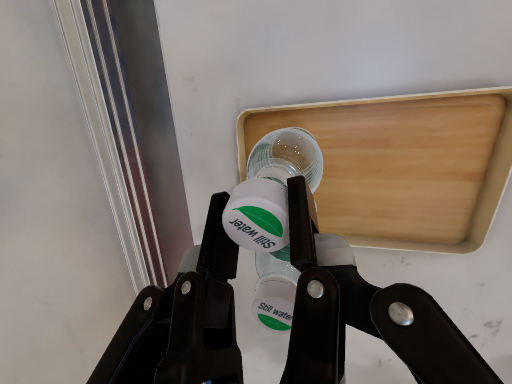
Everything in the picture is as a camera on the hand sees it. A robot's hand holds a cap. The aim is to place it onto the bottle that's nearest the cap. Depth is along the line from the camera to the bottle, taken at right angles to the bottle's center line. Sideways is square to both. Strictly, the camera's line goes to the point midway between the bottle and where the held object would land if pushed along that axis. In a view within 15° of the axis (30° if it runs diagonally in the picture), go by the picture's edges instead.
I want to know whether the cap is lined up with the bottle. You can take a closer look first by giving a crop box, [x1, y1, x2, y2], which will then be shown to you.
[190, 130, 310, 250]
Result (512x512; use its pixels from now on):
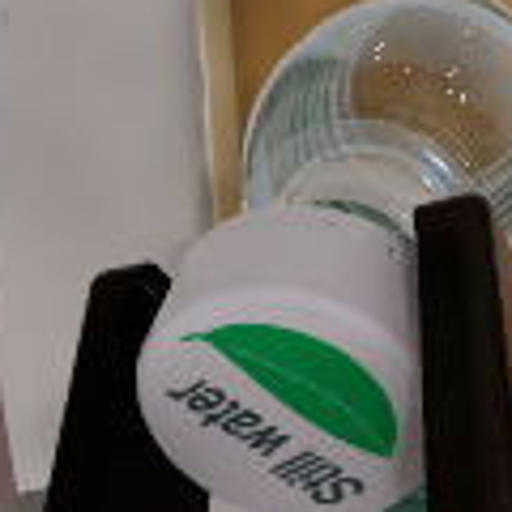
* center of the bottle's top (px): (336, 289)
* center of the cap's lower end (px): (311, 327)
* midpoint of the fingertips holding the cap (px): (312, 275)
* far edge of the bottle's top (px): (292, 373)
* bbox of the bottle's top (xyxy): [233, 183, 446, 386]
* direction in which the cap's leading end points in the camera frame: [0.22, -0.54, 0.81]
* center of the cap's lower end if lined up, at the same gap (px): (329, 303)
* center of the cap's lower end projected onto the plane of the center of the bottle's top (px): (318, 313)
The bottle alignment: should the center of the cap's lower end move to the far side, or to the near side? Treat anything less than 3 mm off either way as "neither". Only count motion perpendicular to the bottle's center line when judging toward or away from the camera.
near side
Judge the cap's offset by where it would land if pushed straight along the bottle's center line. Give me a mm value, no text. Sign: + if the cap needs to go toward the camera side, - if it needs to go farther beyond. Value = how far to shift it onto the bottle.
4
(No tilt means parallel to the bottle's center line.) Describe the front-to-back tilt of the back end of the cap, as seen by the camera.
Leaning away from the camera
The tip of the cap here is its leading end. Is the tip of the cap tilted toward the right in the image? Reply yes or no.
no
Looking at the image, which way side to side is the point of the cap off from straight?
Left
